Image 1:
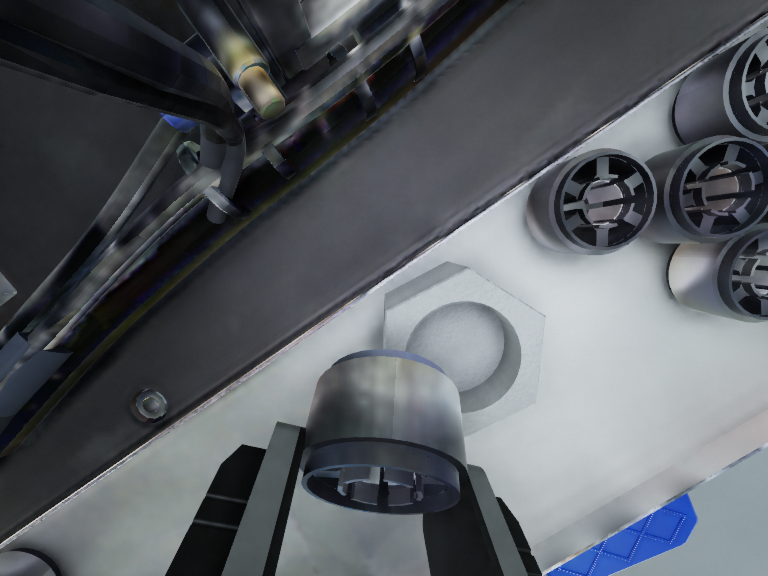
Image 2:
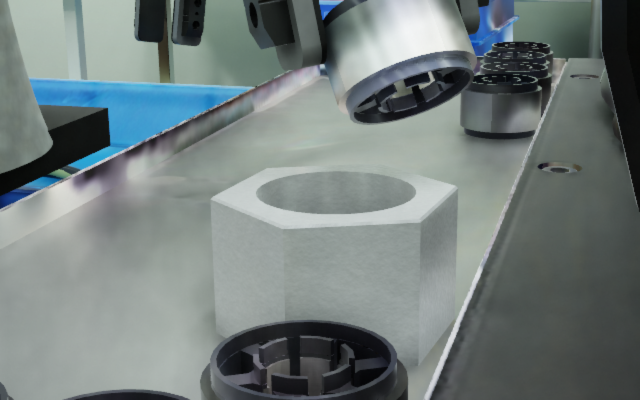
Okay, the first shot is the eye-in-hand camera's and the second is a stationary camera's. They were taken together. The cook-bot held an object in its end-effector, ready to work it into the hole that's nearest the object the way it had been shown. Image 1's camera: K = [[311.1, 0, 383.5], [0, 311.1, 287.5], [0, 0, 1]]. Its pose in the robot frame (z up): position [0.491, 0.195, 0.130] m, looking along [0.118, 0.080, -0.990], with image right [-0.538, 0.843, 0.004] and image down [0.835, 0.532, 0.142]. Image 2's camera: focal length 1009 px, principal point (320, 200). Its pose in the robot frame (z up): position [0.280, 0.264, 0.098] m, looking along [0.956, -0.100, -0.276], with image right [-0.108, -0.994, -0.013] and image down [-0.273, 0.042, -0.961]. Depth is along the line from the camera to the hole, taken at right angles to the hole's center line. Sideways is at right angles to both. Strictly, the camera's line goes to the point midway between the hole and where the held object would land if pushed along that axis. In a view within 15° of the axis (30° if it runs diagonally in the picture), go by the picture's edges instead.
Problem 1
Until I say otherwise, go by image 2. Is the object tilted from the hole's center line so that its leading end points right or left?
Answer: Right

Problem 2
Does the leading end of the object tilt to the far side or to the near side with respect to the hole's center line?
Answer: Near side

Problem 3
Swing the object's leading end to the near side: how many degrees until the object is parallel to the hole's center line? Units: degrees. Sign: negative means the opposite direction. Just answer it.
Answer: -29

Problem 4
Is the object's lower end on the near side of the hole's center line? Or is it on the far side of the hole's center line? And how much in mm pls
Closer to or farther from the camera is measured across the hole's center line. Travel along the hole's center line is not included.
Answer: 16 mm to the far side

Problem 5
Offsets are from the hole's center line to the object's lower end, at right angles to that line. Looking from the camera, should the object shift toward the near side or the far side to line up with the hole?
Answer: Near side

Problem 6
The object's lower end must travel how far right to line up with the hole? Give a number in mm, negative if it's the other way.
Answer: -18

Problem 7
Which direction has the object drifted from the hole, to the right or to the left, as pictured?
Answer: It has drifted to the right.
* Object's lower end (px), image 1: (387, 386)
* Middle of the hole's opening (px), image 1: (462, 358)
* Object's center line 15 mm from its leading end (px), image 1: (383, 447)
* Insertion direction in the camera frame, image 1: [0.00, -0.14, 0.99]
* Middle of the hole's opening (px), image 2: (335, 191)
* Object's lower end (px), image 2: (411, 97)
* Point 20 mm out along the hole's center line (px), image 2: (335, 107)
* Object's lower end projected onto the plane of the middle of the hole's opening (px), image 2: (410, 173)
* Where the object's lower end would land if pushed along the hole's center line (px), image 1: (386, 359)
